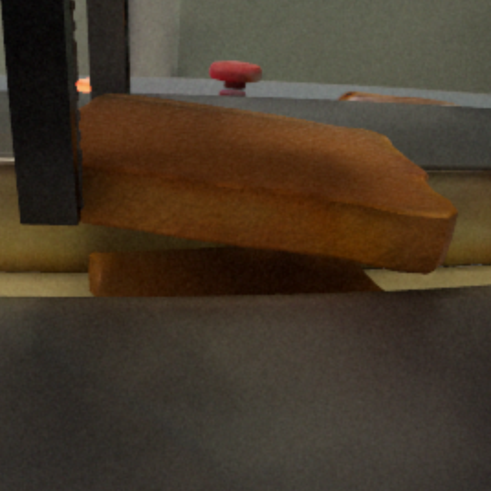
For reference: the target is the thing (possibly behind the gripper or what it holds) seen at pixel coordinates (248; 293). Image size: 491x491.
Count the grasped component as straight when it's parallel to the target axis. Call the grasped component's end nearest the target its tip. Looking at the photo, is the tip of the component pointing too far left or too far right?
It's pointing too far left.
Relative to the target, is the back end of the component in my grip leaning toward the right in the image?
Yes
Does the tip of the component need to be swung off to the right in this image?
Yes.
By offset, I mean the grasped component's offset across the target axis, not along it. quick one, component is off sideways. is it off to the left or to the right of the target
to the left
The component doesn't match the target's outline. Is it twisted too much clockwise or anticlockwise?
clockwise
